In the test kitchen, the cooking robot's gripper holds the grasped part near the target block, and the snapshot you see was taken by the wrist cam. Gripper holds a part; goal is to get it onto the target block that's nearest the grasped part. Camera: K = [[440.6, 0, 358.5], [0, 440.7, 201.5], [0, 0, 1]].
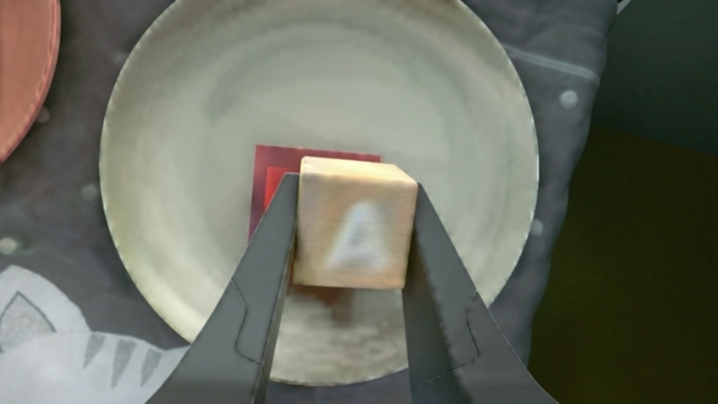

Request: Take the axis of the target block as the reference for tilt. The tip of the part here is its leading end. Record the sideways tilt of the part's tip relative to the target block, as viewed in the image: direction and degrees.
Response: Left, 4°
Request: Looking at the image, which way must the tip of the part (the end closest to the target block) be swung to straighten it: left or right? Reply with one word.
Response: right
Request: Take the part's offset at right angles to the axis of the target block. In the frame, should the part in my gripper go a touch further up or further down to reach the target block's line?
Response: down
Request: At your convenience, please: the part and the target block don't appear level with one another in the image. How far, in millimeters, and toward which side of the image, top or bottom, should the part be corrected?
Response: Toward the bottom, 3.6 mm
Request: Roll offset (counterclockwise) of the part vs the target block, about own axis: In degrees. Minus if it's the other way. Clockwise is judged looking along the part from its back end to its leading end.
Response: 0
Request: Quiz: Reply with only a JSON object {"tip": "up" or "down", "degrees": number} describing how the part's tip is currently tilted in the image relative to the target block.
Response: {"tip": "up", "degrees": 12}
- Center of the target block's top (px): [309, 216]
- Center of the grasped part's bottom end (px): [345, 206]
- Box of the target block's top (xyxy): [259, 166, 359, 265]
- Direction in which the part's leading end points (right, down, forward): [-0.11, -0.24, 0.97]
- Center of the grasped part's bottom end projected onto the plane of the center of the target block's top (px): [345, 205]
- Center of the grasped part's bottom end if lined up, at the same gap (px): [308, 217]
